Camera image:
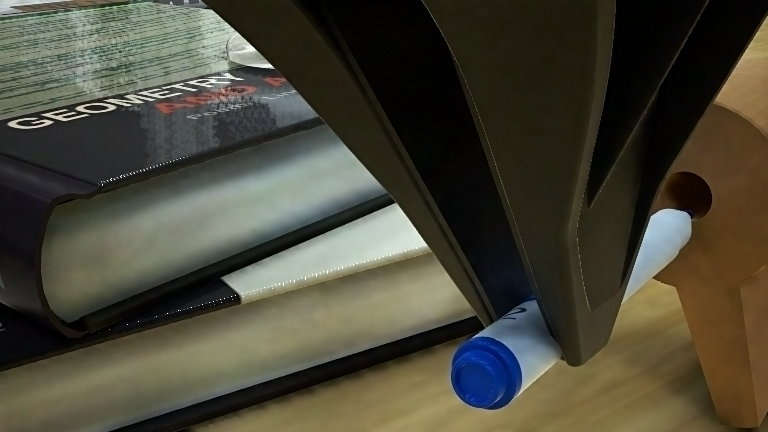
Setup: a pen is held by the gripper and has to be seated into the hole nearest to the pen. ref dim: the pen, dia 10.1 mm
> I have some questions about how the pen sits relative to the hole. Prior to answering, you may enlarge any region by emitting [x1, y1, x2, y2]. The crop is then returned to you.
[620, 140, 760, 280]
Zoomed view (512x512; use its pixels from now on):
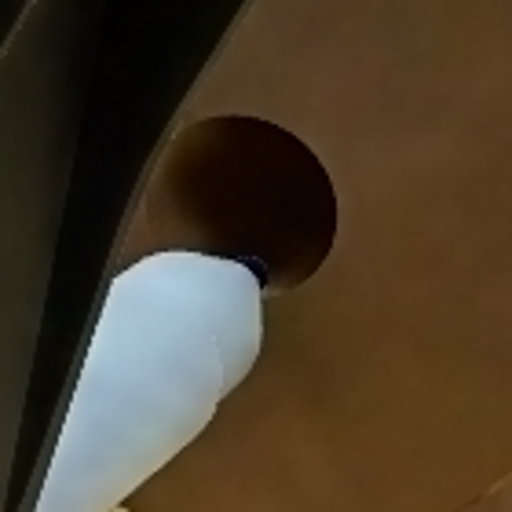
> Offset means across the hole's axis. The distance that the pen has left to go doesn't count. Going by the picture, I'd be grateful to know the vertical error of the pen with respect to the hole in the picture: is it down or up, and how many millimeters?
Down, 3.6 mm
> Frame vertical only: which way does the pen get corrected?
Toward the top
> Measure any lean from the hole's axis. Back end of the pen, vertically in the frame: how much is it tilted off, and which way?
4°, up
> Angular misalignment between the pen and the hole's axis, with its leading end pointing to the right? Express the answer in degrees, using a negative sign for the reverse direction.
-1
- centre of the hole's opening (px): [239, 207]
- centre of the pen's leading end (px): [251, 272]
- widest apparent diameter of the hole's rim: 197 px
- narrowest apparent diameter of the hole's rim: 178 px
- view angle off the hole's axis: 25°
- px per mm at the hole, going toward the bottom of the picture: 15.8
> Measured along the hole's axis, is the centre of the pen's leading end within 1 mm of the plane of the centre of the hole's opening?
yes
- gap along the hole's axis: 0.6 mm
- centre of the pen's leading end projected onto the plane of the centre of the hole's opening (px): [255, 269]
